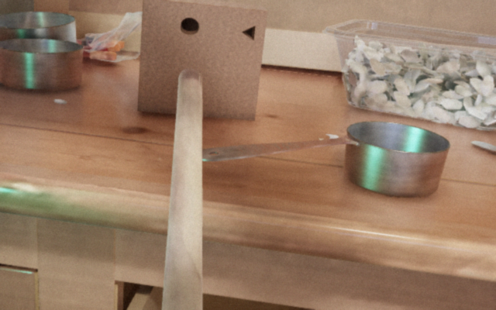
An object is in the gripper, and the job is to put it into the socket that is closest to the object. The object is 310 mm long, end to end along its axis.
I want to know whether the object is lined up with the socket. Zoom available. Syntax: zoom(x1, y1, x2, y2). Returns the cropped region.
zoom(120, 0, 250, 130)
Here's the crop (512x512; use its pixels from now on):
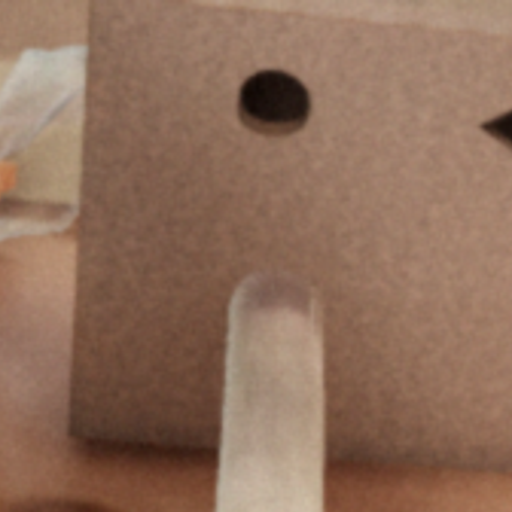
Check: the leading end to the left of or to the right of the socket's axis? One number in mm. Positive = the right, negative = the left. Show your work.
Leading end at (275, 299), socket at (273, 105)
Gap along the axis ≈ 154.6 mm
Pushed straight in, it lands at (288, 130)
Its miss has a component of 14.6 px to the right
Scale that way ≈ 5.32 px/mm
Offset = 14.6 / 5.32 = 2.7 mm
Answer: 2.7
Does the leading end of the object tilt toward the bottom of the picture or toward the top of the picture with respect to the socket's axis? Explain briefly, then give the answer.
Leading end at (275, 299)
30 mm back along its center line: (272, 423)
If it were straight, that would be at (271, 353)
The difference has a component of 72.8 px toward the bottom of the picture
At about 8.44 px/mm, that's 72.8 / 8.44 = 8.6 mm
Its tail end leans asin(8.6 / 30) = 17° that way, so its leading end points toward the top of the picture
Answer: Up
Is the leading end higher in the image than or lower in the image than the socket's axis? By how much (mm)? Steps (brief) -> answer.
Leading end at (275, 299), socket at (273, 105)
Gap along the axis ≈ 154.6 mm
Pushed straight in, it lands at (288, 130)
Its miss has a component of 24.9 px toward the bottom of the picture
Scale that way ≈ 5.37 px/mm
Offset = 24.9 / 5.37 = 4.6 mm
Answer: Lower, 4.6 mm
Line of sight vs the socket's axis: 7°
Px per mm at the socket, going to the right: 5.3
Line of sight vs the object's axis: 29°
